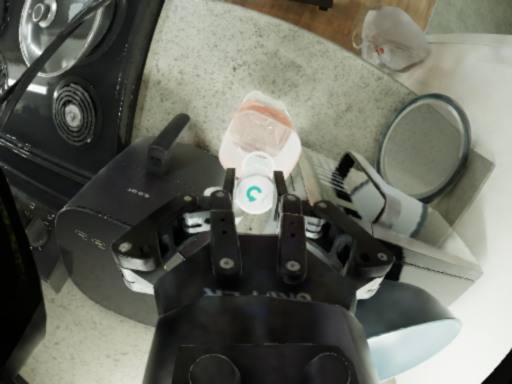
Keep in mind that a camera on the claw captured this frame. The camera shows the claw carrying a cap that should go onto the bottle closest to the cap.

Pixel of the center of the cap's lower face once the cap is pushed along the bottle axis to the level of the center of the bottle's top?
(255, 177)
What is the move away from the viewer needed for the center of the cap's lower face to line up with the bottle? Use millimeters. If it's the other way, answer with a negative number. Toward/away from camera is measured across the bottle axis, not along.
-0.7
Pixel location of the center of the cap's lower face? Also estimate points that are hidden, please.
(254, 188)
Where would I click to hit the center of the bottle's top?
(256, 176)
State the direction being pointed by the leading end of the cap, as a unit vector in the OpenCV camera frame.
[-0.04, -0.20, 0.98]
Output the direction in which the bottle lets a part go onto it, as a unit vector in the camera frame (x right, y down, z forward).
[0.04, -0.51, 0.86]
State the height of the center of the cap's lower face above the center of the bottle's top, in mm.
20.2 mm
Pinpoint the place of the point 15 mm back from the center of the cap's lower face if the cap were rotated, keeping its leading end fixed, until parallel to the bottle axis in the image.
(254, 198)
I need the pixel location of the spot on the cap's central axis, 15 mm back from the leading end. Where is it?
(255, 192)
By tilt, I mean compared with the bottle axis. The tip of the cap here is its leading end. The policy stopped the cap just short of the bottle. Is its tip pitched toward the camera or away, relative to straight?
Its tip is pitched away from the camera.
